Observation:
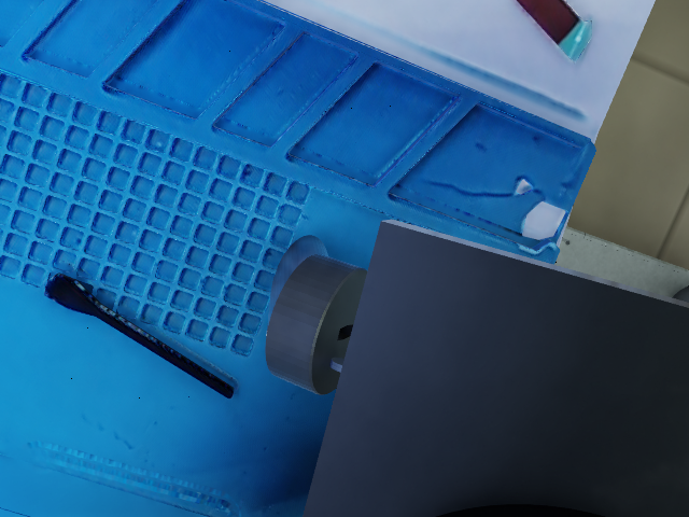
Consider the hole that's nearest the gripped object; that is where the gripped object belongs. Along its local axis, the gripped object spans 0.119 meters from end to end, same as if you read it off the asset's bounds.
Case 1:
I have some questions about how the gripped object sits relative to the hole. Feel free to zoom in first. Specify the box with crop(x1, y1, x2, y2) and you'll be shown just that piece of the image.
crop(240, 280, 380, 420)
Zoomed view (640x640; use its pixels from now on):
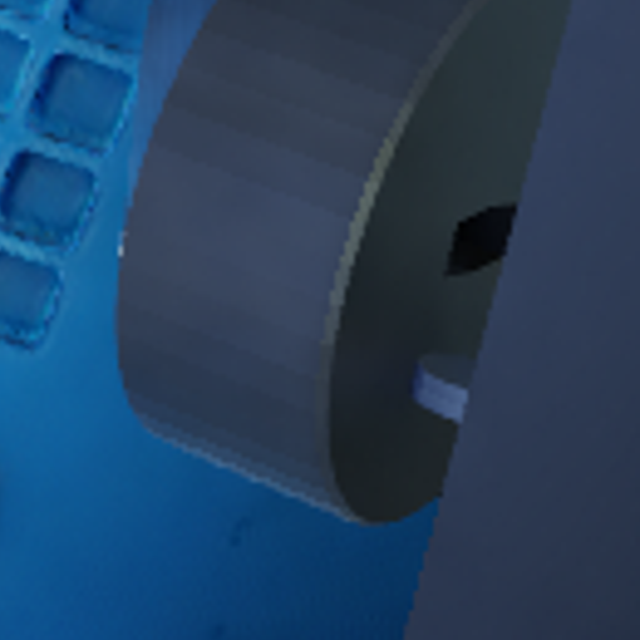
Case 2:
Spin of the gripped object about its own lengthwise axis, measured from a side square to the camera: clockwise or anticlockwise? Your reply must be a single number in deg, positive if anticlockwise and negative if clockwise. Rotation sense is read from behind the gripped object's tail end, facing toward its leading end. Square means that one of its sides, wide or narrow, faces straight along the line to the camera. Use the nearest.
+18
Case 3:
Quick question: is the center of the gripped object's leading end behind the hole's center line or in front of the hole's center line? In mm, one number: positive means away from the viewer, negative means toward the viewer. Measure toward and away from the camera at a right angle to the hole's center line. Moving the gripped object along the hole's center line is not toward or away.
-2.7
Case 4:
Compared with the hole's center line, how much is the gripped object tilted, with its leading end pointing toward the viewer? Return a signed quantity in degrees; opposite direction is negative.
+1
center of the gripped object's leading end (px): (421, 371)
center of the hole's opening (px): (481, 239)
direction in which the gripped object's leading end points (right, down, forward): [-0.89, -0.28, 0.37]
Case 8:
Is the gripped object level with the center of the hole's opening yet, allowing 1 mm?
yes
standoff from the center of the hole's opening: 0.4 mm
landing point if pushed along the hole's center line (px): (415, 369)
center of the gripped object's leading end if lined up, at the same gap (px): (488, 241)
